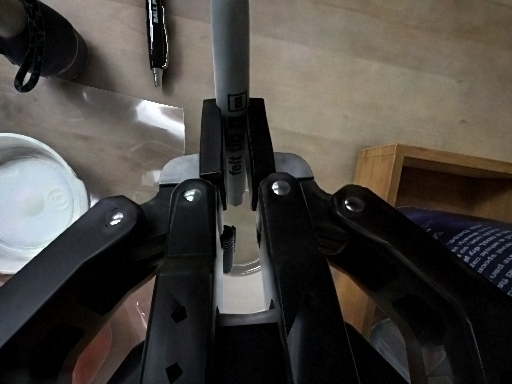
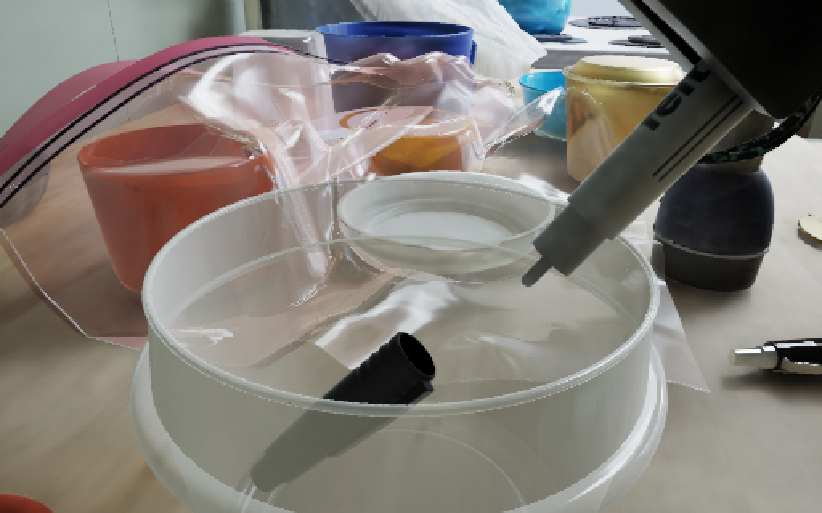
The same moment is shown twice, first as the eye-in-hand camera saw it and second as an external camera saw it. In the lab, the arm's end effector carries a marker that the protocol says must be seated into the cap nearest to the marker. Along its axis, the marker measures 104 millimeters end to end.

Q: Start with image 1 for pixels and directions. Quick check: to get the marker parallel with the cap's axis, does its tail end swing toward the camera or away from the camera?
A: away
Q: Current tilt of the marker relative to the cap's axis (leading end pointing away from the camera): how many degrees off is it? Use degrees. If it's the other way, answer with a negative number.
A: 7
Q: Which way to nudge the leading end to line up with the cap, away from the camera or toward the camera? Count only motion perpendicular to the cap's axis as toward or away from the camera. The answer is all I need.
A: away
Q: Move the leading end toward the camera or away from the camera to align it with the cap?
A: away
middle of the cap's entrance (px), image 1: x=224, y=232
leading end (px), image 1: x=235, y=205
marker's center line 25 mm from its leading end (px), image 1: x=235, y=177
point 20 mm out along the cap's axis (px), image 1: x=222, y=213
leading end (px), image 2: x=523, y=285
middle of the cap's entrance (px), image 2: x=417, y=354
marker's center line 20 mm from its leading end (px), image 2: x=602, y=207
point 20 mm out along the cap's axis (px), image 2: x=488, y=297
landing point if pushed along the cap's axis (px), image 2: x=413, y=372
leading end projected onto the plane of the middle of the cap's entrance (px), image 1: x=236, y=234
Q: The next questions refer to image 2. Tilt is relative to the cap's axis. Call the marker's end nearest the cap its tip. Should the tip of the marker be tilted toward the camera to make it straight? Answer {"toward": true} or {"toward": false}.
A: {"toward": true}
